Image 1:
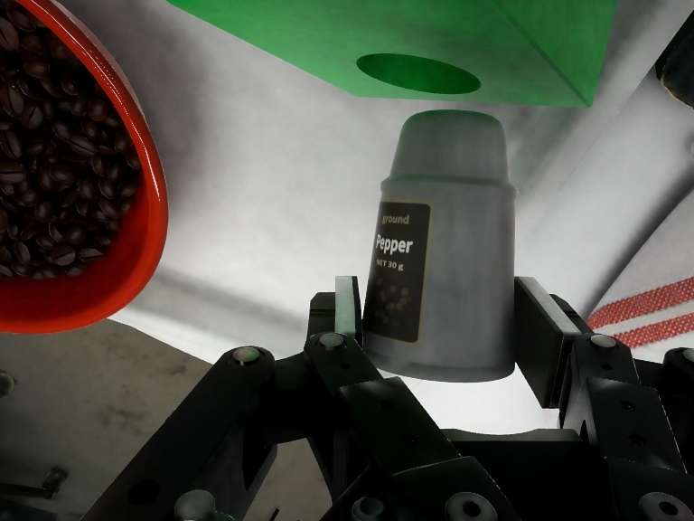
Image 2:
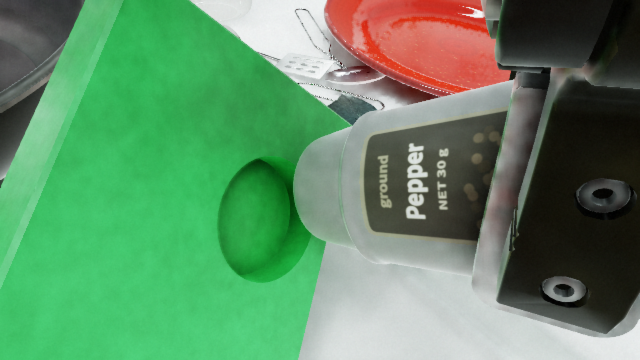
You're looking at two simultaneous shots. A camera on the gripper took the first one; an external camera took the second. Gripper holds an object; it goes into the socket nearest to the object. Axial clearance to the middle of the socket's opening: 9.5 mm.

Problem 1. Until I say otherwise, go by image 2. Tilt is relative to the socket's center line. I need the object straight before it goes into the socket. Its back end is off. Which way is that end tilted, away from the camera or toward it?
Away from the camera.
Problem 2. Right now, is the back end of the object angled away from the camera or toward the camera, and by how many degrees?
Away from the camera, 6 degrees
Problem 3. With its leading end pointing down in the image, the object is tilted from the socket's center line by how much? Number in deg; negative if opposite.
+5
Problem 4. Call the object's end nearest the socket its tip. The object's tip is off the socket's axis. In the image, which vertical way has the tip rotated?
Down
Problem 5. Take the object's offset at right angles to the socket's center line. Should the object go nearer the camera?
Yes
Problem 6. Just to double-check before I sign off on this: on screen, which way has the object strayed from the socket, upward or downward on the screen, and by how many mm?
Upward, 9.8 mm
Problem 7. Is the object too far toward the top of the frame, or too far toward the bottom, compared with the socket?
Too far toward the top
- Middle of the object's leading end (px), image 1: (453,115)
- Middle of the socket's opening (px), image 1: (417,75)
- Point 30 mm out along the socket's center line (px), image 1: (395,179)
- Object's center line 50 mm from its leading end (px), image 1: (439,289)
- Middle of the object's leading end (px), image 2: (317,189)
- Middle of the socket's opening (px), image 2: (271,219)
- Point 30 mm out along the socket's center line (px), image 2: (356,230)
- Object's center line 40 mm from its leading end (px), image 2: (460,184)
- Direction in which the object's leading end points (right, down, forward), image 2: [-0.82, 0.04, 0.57]
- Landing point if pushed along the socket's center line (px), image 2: (294,187)
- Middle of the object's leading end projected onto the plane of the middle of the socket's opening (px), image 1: (461,82)
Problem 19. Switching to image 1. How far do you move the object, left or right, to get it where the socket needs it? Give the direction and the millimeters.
12.4 mm left
